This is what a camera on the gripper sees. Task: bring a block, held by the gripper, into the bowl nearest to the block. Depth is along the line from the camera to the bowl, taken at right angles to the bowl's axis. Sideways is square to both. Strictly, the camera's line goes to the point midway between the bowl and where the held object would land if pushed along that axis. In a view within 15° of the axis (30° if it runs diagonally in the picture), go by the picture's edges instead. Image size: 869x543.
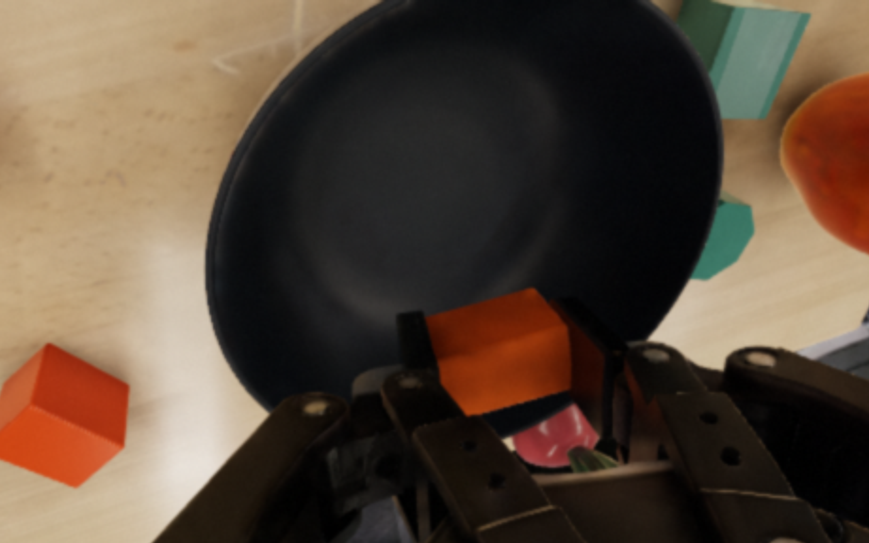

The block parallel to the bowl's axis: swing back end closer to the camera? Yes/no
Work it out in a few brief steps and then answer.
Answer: Leading end at [478, 332]
20 mm back along its center line: [493, 361]
If it were straight, that would be at [507, 377]
The difference has a component of 17.4 px closer to the camera
At about 2.51 px/mm, that's 17.4 / 2.51 = 6.9 mm
Its back end leans asin(6.9 / 20) = 20° that way, so its leading end points farther from the camera
Final answer: no
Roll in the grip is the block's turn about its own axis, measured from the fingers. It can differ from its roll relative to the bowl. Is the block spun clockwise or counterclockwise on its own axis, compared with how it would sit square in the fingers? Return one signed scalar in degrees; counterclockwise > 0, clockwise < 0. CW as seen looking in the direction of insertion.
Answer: +11
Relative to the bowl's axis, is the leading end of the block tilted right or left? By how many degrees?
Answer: right, 1°
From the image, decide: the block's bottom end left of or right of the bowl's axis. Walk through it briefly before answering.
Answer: Leading end at [478, 332], bowl at [488, 271]
Gap along the axis ≈ 20.3 mm
Pushed straight in, it lands at [453, 294]
Its miss has a component of 42.1 px left
Scale that way ≈ 3.15 px/mm
Offset = 42.1 / 3.15 = 13.4 mm
Final answer: left
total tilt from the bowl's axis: 20°
